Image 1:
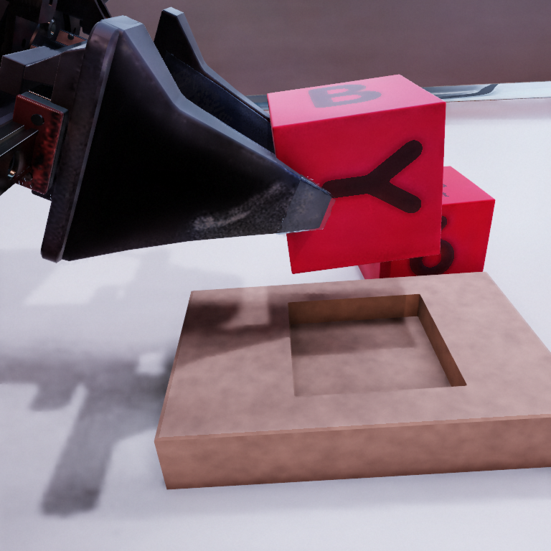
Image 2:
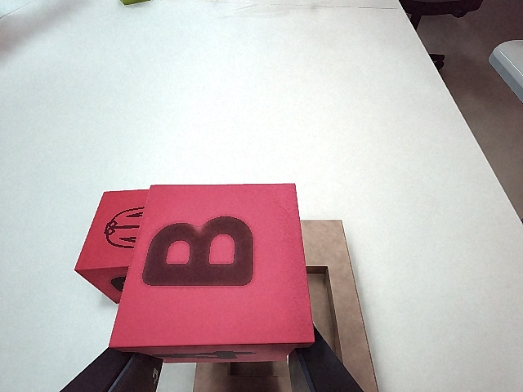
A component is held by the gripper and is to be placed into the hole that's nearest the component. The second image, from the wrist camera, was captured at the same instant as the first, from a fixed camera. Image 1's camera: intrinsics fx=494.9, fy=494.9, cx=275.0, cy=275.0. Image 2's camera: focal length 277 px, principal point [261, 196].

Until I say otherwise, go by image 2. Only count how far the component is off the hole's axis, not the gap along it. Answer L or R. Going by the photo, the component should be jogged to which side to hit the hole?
R
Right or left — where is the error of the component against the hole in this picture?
Left
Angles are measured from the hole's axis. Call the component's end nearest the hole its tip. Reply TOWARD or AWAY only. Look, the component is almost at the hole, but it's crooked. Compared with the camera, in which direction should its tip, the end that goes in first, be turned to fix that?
TOWARD
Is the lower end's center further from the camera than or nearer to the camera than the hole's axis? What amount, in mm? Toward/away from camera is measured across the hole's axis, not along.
0.4 mm nearer
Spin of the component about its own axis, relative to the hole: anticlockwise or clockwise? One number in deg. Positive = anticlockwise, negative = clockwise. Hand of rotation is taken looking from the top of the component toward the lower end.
1
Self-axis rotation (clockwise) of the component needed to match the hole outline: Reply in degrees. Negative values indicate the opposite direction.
1
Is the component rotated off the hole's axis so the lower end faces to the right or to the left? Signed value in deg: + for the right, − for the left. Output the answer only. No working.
-1
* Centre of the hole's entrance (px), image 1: [365, 338]
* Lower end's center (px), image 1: [352, 232]
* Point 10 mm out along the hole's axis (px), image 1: [366, 316]
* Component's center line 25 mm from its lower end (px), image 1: [348, 169]
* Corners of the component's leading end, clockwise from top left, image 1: [283, 215], [400, 198], [440, 255], [291, 274]
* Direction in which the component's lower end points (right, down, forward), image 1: [0.13, 0.85, 0.51]
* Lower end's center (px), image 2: [231, 296]
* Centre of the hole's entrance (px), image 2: [283, 314]
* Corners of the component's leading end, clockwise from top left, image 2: [182, 245], [284, 243], [293, 360], [164, 363]
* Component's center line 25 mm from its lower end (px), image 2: [226, 277]
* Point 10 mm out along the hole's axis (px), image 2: [284, 308]
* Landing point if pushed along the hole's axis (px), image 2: [237, 317]
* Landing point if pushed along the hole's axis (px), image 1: [351, 302]
